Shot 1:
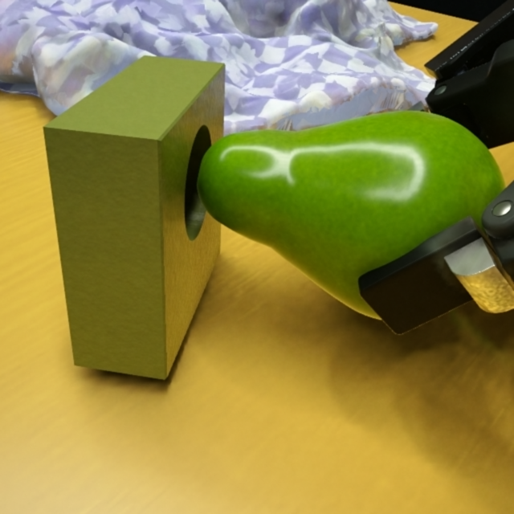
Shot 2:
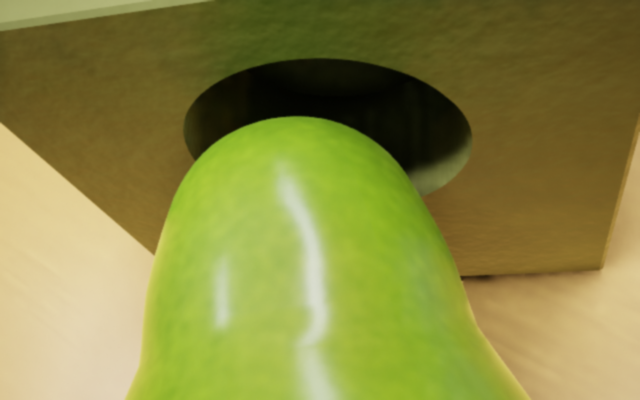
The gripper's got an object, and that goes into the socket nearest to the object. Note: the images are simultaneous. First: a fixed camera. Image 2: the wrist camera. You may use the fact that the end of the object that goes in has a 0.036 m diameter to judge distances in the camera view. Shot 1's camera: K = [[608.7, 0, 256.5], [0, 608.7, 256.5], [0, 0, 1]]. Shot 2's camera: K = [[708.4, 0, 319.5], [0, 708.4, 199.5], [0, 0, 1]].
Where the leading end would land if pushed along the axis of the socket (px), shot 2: [281, 125]

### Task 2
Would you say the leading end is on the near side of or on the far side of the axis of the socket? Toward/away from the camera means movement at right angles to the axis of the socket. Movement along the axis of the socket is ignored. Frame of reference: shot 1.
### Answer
Near side

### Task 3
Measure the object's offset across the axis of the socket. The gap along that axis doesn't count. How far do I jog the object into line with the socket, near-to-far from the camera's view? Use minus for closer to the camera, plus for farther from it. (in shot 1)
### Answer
+6.5 mm
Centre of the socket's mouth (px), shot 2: [326, 149]
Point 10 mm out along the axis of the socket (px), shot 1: [229, 187]
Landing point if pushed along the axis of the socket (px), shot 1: [196, 170]
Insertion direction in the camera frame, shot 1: [-0.99, -0.13, 0.11]
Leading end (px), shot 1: [199, 171]
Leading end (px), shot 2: [280, 132]

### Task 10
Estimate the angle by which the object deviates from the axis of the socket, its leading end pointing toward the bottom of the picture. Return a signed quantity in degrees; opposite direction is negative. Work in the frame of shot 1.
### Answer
-6.4

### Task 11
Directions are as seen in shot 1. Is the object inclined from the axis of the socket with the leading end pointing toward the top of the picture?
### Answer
Yes
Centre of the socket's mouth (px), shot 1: [199, 183]
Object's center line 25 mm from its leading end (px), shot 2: [306, 332]

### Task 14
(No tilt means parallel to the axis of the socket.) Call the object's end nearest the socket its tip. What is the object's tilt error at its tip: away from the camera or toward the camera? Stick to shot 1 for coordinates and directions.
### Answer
The tip is off by 12.2° toward the camera.
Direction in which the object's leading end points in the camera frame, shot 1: [-0.97, -0.21, -0.12]

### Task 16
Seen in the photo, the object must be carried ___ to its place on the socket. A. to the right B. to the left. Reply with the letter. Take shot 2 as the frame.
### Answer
A
